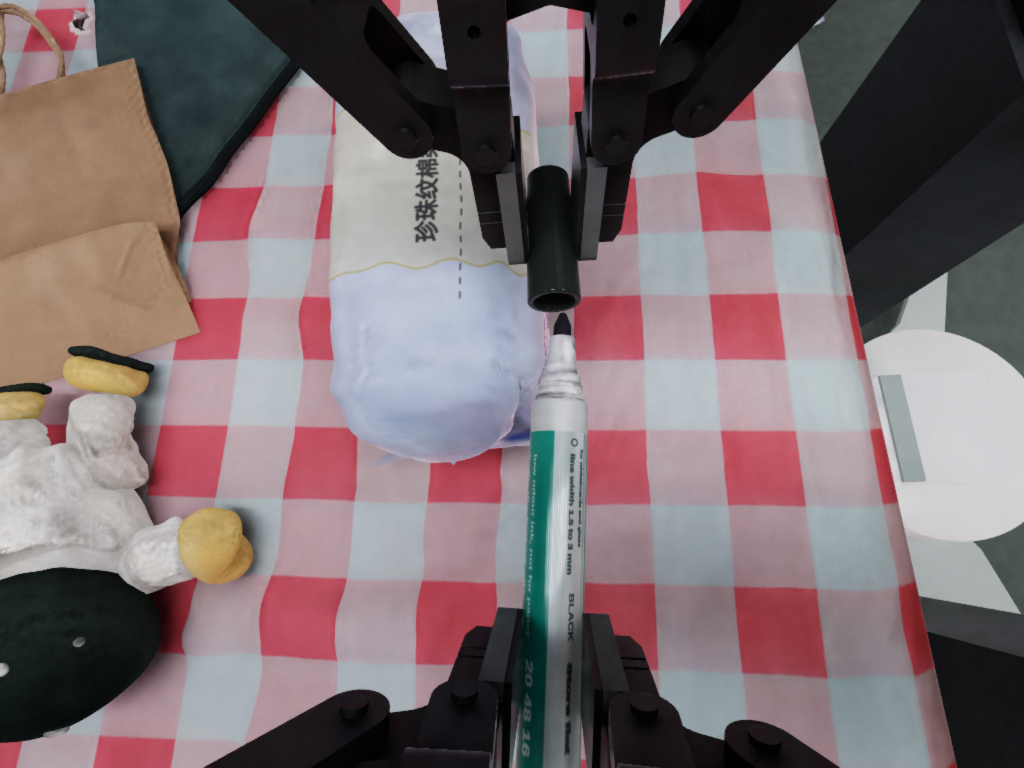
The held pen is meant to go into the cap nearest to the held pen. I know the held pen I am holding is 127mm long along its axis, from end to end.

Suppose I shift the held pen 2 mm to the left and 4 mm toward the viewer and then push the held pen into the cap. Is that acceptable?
No. That move goes the wrong way. Swing the held pen's rear end 5.1° to the right and 2.1° toward the viewer, pivoting on its leading end. Move the held pen 2 mm to the left and 4 mm away from the viewer. Then slide it straight in.

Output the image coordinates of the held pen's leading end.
[563, 313]

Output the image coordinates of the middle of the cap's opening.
[554, 302]

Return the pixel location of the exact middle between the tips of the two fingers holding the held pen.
[551, 661]

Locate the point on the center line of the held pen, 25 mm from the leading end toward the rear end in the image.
[560, 397]

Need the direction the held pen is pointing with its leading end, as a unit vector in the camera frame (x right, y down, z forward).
[0.05, -0.97, 0.22]

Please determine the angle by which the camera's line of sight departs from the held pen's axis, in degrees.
69.7

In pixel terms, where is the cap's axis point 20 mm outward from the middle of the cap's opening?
[558, 365]

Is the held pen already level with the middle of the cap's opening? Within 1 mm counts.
No

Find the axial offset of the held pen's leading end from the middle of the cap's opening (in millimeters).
6

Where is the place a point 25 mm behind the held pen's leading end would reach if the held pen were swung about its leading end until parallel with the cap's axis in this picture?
[568, 396]

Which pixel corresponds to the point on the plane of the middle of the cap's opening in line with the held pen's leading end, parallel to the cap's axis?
[561, 295]
